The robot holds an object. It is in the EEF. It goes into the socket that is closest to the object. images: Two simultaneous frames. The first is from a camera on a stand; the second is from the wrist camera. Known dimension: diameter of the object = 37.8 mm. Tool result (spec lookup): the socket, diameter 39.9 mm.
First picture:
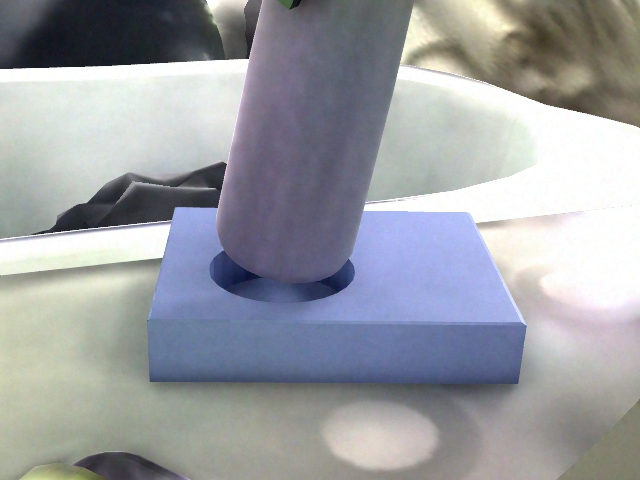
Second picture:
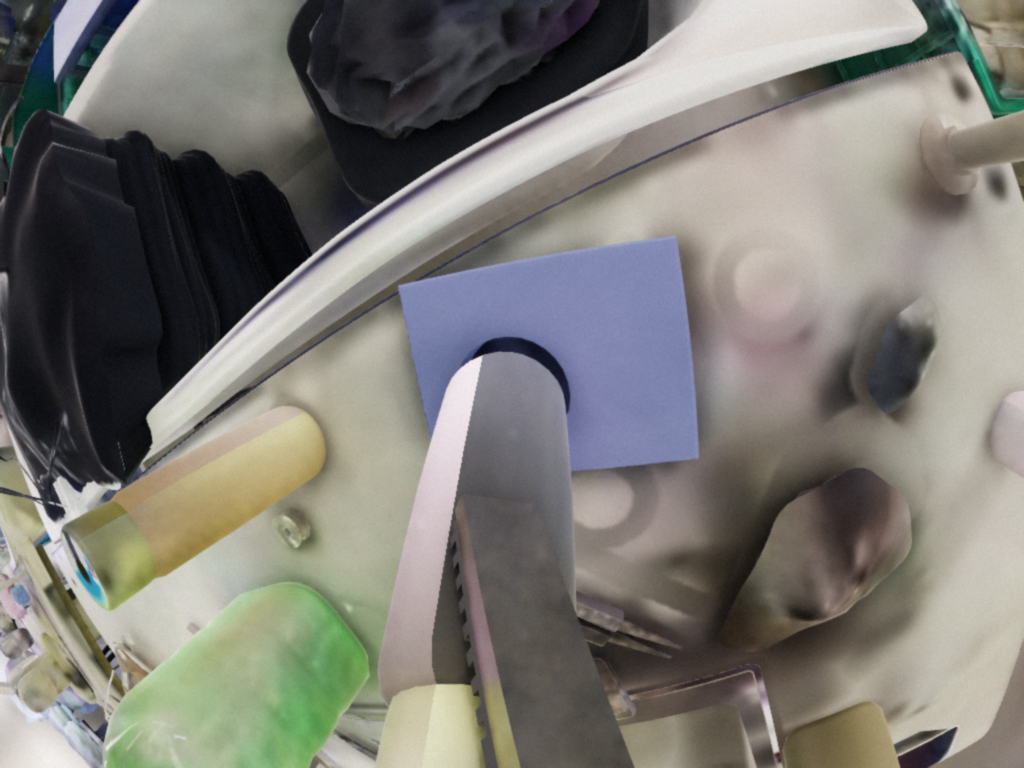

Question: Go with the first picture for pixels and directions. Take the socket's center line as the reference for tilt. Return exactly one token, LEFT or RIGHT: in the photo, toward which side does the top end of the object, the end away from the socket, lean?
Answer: RIGHT
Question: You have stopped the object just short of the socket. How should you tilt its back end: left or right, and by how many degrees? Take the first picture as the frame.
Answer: Left, 9°
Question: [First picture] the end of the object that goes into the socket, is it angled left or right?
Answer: left
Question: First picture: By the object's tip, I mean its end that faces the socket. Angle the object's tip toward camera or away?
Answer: toward
